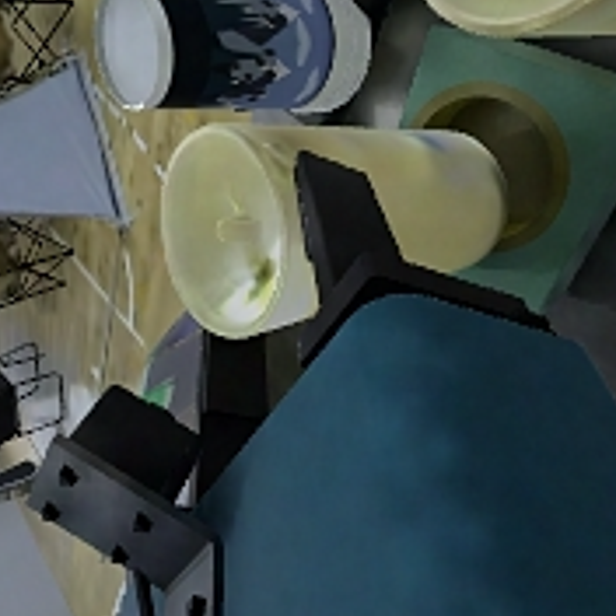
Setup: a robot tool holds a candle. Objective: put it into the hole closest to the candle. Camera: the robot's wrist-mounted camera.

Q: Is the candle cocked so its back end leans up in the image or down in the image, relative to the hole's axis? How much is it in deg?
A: 8.6° up
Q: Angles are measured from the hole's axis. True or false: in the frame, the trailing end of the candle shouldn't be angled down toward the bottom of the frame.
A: False
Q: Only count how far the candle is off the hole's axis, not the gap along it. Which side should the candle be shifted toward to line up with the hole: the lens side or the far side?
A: the lens side
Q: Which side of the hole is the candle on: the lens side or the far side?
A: the far side
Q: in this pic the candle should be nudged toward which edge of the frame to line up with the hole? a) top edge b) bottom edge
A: a
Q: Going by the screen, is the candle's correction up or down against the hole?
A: The correction is up on the screen.
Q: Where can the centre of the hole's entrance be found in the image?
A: (476, 169)
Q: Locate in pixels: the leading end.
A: (441, 201)
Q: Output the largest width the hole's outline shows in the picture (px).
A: 147
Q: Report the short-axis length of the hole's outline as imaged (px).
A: 137
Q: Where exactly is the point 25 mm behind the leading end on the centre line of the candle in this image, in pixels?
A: (415, 204)
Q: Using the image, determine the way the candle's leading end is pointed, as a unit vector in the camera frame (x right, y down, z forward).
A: [0.72, -0.08, 0.69]
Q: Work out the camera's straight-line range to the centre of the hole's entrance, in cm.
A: 28.8 cm
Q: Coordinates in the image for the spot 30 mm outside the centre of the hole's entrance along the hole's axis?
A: (447, 181)
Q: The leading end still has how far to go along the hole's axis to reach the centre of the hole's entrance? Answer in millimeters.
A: Unclear from this far: about 0 to 30 mm. A closer look would help.
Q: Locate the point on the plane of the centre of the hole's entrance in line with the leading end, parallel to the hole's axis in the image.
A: (449, 197)
